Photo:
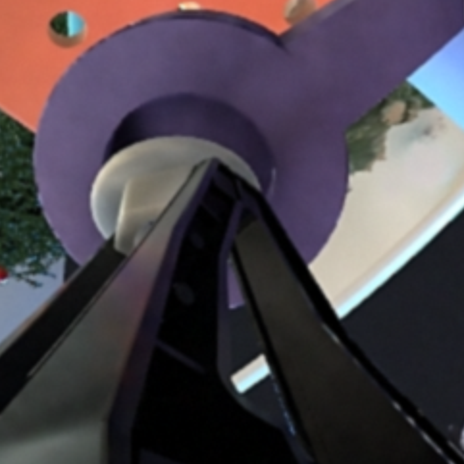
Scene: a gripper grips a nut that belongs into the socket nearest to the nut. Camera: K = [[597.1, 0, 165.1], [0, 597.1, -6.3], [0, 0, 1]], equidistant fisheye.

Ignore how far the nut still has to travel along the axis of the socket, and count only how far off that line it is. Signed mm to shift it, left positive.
-1 mm
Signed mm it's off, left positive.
1 mm
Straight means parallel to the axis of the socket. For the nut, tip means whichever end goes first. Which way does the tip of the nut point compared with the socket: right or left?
Left
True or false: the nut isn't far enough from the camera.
False
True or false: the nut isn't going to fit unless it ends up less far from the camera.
True
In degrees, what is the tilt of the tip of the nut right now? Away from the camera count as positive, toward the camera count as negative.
-18°
